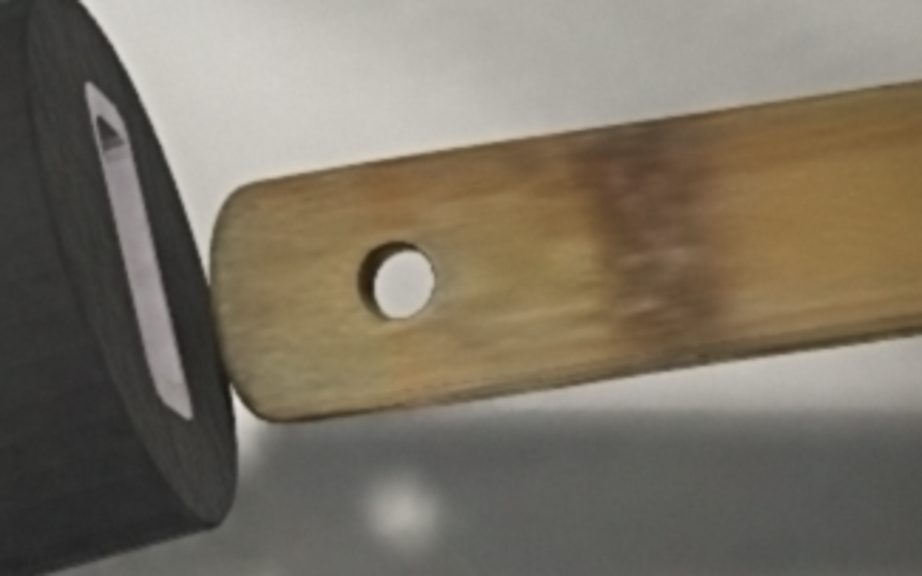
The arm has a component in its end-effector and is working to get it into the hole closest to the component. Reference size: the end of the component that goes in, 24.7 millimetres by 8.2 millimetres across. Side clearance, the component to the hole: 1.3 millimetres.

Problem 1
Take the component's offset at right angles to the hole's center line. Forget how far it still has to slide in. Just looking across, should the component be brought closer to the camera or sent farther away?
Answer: closer
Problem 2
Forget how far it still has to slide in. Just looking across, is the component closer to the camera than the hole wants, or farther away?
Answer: farther away
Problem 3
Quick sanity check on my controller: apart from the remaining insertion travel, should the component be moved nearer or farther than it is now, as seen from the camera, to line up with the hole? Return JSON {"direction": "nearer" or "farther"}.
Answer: {"direction": "nearer"}
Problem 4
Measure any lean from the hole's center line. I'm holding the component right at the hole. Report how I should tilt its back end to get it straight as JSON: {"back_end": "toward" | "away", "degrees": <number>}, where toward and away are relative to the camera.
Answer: {"back_end": "away", "degrees": 3}
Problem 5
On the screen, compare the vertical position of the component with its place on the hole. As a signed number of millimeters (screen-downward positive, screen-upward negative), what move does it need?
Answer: -8 mm
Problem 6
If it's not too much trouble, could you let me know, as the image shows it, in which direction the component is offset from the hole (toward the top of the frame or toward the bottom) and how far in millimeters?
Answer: Toward the bottom of the frame, 8 mm
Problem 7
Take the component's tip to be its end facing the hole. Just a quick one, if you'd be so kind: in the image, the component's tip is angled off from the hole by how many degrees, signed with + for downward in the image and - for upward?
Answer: -8°
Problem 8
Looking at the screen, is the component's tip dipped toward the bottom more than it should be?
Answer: No
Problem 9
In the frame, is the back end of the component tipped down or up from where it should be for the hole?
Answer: down
